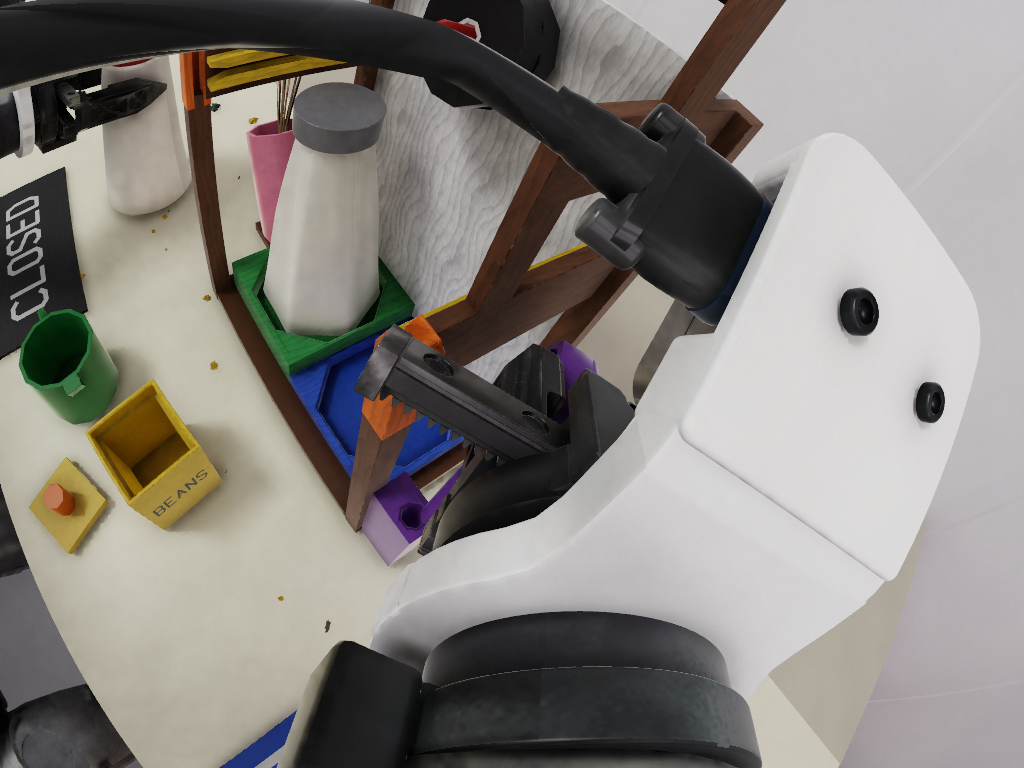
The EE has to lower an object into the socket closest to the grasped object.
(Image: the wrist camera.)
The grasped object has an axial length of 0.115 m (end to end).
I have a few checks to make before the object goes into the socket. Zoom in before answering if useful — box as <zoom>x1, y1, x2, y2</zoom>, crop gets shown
<zoom>360, 480, 460, 580</zoom>
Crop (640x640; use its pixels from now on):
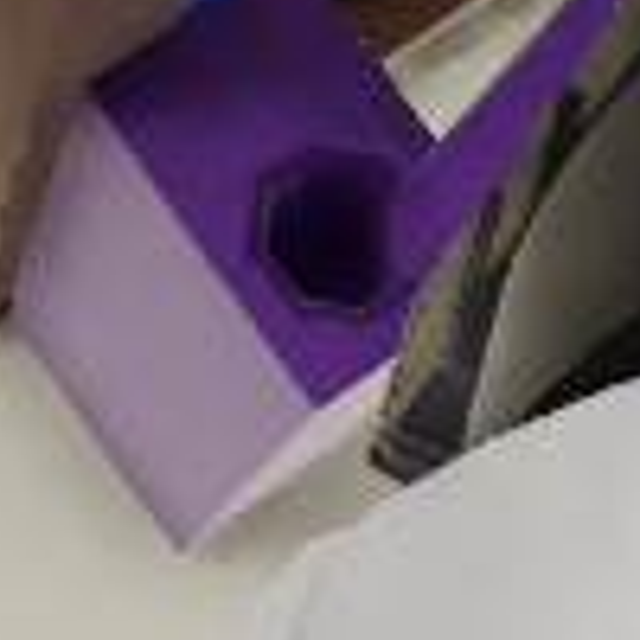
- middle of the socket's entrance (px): (343, 228)
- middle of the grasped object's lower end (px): (433, 246)
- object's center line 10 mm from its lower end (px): (488, 188)
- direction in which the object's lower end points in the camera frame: [-0.51, 0.61, 0.60]
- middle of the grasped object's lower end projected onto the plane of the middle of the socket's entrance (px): (426, 254)
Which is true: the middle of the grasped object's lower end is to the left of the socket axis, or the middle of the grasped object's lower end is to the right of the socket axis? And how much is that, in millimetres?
6.3 mm right
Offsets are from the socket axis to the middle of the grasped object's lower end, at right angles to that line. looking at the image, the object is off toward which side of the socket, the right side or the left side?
the right side
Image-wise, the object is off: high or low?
Low
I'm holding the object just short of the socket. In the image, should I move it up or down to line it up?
up
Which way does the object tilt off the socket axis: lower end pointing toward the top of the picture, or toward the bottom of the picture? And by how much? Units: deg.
14.3 degrees down
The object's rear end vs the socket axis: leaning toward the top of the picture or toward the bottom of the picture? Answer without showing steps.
up
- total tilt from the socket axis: 18.6 degrees
